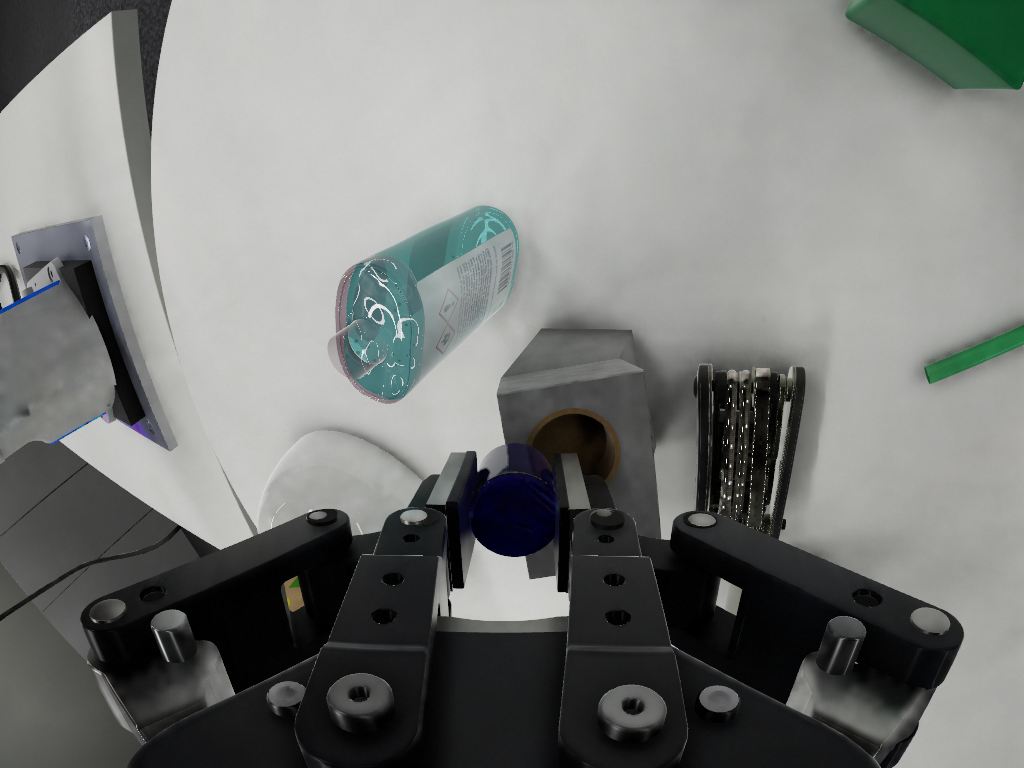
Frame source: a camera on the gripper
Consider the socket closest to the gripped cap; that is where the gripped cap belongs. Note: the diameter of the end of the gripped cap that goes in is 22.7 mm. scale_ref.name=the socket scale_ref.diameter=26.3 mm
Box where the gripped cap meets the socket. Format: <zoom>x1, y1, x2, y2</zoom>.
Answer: <zoom>350, 240, 700, 590</zoom>
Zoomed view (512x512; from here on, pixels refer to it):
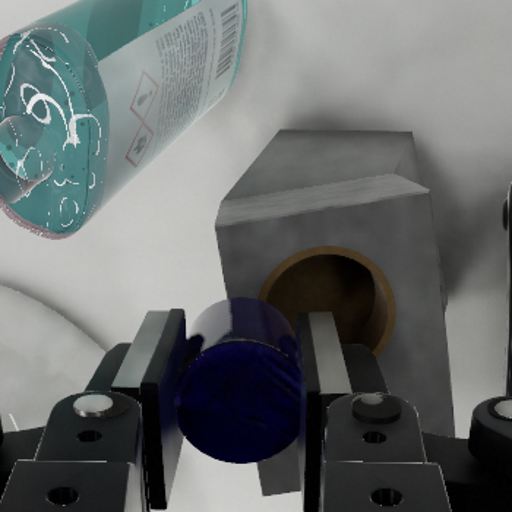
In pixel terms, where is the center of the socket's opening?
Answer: (326, 315)
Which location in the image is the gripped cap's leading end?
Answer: (241, 349)
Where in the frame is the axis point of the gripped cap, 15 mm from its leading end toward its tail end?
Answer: (241, 378)
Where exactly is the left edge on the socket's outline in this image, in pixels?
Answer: (264, 326)
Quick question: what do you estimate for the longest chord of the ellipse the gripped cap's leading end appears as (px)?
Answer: 111
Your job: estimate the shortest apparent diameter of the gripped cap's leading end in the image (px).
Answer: 102
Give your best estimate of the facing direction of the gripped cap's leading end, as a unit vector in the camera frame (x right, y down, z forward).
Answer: [0.01, -0.18, 0.98]
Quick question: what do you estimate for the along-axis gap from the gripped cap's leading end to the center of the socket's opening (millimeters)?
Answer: 8.1
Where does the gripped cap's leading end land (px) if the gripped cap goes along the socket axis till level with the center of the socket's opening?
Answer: (241, 337)
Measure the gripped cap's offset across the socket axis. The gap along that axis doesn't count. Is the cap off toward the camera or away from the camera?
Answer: away from the camera
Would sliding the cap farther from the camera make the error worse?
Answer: Yes
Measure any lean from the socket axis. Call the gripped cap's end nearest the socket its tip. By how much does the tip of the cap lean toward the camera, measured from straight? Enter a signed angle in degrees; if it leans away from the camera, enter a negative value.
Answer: 3°
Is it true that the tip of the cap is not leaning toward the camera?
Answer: No
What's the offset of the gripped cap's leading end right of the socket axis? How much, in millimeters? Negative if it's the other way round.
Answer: -18.3
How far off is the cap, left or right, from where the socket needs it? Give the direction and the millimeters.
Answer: 18.3 mm left
